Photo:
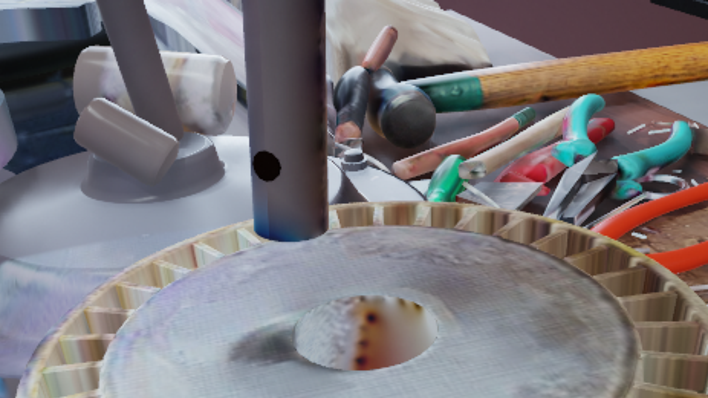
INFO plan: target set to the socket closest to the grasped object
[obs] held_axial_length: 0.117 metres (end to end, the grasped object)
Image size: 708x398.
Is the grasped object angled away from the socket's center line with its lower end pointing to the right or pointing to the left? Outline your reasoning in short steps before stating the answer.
Lower end at (291, 229)
30 mm back along its center line: (285, 65)
If it were straight, that would be at (273, 68)
The difference has a component of 12.1 px to the right
At about 5.84 px/mm, that's 12.1 / 5.84 = 2.1 mm
Its tail end leans asin(2.1 / 30) = 4° that way, so its lower end points to the left
=> left
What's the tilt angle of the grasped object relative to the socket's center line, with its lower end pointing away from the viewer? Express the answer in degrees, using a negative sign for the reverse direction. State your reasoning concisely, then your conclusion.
Lower end at (291, 229)
30 mm back along its center line: (285, 65)
If it were straight, that would be at (273, 68)
The difference has a component of 1.8 px away from the viewer
At about 1.39 px/mm, that's 1.8 / 1.39 = 1.3 mm
Its tail end leans asin(1.3 / 30) = 2° that way, so its lower end points toward the viewer
=> -2
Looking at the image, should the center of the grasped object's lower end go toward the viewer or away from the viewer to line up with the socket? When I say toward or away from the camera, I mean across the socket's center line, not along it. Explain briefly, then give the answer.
Lower end at (291, 229), socket at (364, 330)
Gap along the axis ≈ 18.0 mm
Pushed straight in, it lands at (300, 313)
Its miss has a component of 22.5 px away from the viewer
Scale that way ≈ 2.61 px/mm
Offset = 22.5 / 2.61 = 8.6 mm
=> toward
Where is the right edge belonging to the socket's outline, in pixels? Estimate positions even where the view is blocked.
(437, 323)
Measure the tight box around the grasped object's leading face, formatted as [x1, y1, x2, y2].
[253, 215, 329, 243]
